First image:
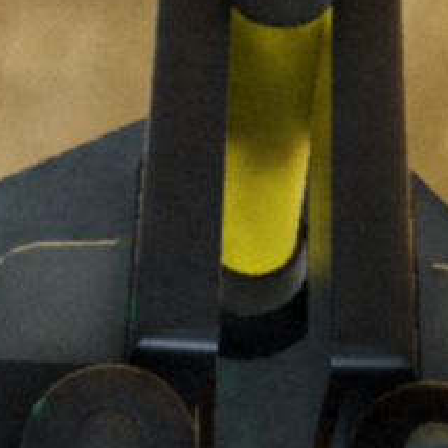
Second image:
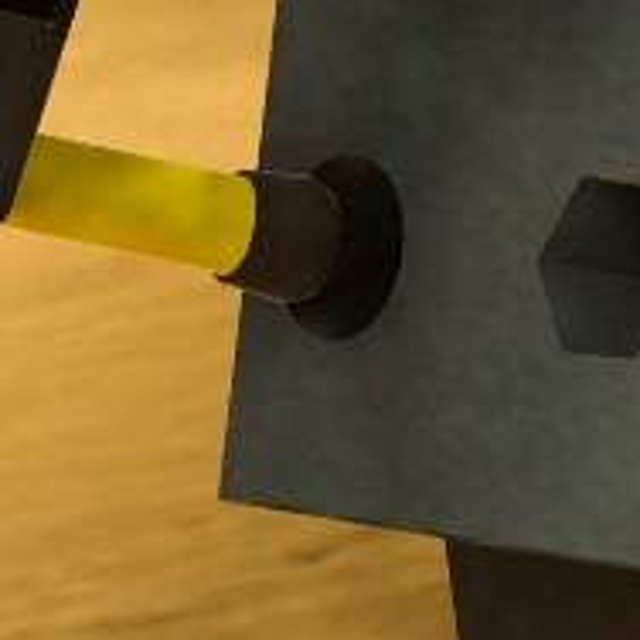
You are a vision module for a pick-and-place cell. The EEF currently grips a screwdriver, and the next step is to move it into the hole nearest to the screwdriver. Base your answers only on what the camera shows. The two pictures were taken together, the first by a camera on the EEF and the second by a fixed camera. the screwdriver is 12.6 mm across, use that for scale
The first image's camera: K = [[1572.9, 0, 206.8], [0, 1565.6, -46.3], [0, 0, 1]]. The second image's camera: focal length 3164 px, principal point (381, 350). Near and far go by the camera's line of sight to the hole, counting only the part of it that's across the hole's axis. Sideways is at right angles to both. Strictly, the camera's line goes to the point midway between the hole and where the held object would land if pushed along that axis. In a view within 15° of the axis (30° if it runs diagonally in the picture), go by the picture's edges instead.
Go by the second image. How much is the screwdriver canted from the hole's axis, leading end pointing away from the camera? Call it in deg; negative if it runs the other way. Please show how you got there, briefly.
Leading end at (314, 243)
20 mm back along its center line: (128, 203)
If it were straight, that would be at (152, 217)
The difference has a component of 30.3 px further from the camera
At about 6.39 px/mm, that's 30.3 / 6.39 = 4.7 mm
Its tail end leans asin(4.7 / 20) = 14° that way, so its leading end points nearer to the camera
So: -14
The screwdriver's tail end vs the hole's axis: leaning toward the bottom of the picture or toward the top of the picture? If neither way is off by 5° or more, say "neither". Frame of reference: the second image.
neither
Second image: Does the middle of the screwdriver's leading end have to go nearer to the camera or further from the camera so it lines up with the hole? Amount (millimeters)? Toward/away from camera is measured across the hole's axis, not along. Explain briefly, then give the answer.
The second image: leading end at (314, 243), hole at (339, 247)
The first image: leading end at (248, 269), hole at (249, 281)
Let g be the gap along the axis, d the offset away from the second image's camera, and s the offset downward in the second image
s ≈ 0.0 mm
In the second image it looks 2.6 mm out along the axis: 0.76 g + 0.65 d = 2.6
In the first image it looks 0.5 mm across the axis (right is positive): 0.99 d + 0.11 s = 0.5
Solving: g = 3.0 mm, d = 0.5 mm
So: Nearer, 0.5 mm
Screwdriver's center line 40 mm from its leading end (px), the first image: (269, 79)
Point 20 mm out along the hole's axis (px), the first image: (212, 203)
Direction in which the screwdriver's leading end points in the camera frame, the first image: [-0.03, 0.60, 0.80]
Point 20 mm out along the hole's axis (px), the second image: (179, 222)
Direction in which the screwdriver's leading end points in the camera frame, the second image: [0.87, 0.17, 0.47]
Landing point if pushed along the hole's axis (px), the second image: (336, 246)
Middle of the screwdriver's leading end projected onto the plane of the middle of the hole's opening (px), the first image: (253, 280)
